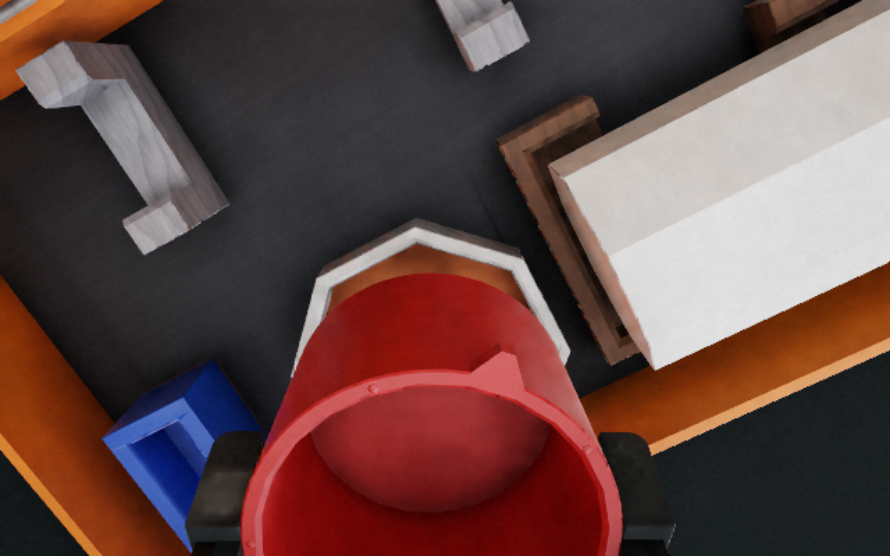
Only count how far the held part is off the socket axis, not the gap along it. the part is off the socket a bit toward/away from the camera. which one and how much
toward, 6.3 mm

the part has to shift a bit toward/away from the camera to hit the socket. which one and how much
away, 6.3 mm

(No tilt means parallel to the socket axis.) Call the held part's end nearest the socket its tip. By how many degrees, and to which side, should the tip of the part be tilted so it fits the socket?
2° to the right

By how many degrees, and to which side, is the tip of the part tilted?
2° to the left

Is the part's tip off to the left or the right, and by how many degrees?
The left, 2°
